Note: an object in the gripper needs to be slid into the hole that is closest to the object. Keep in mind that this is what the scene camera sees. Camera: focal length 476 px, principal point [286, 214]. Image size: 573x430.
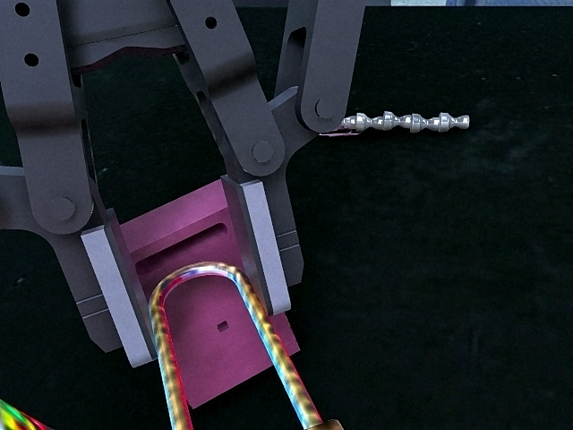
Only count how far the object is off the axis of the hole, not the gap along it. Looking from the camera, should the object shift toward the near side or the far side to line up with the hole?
Near side

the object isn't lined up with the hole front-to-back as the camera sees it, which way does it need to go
forward, toward the camera

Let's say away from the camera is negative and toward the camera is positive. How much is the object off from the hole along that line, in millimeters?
-5.5 mm

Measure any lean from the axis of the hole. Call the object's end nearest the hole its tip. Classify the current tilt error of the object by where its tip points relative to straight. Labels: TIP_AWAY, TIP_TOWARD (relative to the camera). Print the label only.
TIP_TOWARD

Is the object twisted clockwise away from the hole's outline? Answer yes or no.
Yes

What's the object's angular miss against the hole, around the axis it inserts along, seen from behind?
10 degrees clockwise

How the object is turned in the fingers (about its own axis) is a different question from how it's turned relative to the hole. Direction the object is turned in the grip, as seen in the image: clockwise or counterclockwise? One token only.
clockwise

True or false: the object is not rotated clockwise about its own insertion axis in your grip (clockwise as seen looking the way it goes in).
False
